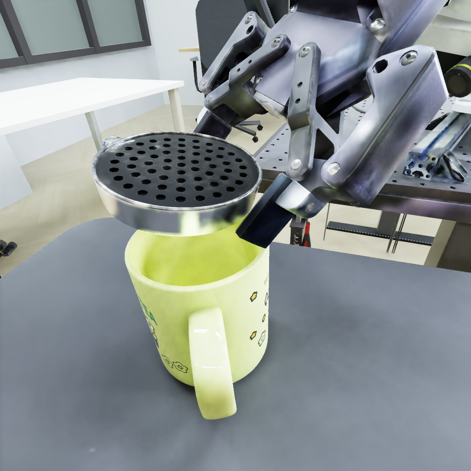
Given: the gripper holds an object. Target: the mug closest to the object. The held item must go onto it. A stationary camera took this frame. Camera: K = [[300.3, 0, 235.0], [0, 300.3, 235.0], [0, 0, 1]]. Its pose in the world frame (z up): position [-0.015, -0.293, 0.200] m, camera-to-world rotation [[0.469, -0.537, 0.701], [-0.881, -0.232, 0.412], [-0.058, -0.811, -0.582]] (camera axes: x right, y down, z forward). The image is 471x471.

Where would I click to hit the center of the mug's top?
[197, 237]

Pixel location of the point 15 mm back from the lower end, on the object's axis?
[181, 167]

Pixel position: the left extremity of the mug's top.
[123, 250]

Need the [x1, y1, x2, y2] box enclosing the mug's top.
[124, 202, 269, 290]

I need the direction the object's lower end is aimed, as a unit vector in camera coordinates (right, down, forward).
[-0.12, 0.77, 0.62]

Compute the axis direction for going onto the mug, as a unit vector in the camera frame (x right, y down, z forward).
[0.06, 0.81, 0.58]

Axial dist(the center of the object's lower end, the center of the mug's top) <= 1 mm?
No

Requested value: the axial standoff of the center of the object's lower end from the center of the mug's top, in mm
25.7 mm

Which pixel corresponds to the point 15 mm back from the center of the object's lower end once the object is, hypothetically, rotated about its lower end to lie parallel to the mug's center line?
[177, 166]

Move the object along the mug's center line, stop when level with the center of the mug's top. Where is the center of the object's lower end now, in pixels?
[188, 227]

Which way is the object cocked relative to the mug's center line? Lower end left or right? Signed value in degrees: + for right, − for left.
-9

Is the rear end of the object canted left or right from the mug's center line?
Right

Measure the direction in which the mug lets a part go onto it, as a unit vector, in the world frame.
[0.00, 0.00, -1.00]

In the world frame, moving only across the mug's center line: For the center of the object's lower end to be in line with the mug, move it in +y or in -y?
-y

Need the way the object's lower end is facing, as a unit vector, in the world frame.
[-0.03, 0.18, -0.98]

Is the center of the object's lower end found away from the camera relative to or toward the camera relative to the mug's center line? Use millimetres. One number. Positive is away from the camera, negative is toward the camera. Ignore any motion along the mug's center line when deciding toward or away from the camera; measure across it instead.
+13.4

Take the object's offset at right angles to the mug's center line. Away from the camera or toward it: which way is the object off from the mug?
away

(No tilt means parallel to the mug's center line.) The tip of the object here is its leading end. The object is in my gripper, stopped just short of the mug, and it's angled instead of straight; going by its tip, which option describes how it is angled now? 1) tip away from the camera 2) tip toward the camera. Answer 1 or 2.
1

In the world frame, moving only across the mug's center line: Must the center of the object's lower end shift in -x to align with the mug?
Yes
